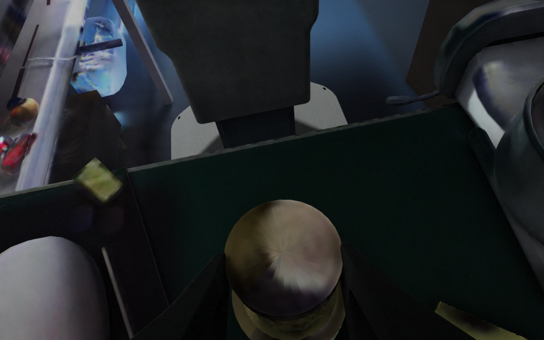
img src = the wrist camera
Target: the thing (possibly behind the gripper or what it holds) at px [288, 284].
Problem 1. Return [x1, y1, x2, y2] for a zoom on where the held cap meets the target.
[170, 130, 380, 340]
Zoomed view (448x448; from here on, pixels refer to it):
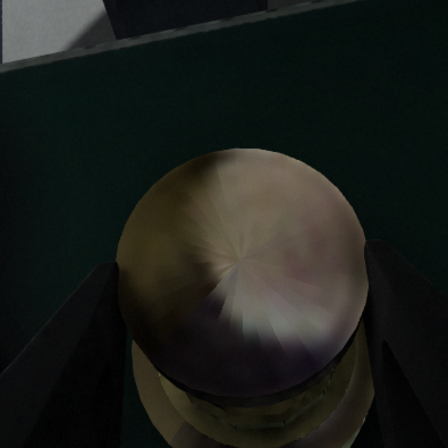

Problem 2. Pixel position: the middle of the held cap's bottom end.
(243, 278)

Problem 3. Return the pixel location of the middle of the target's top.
(252, 328)

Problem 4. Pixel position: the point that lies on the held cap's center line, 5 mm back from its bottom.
(241, 267)

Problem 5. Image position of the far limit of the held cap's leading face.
(221, 172)

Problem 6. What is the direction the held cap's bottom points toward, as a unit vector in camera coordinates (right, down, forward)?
[0.10, 0.55, 0.83]

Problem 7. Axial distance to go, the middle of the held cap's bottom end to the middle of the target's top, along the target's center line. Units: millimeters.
22.8 mm

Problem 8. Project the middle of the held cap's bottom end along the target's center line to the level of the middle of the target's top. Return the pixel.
(252, 316)

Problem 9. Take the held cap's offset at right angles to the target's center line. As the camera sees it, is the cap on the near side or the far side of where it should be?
the far side

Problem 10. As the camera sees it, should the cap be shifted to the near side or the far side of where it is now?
the near side
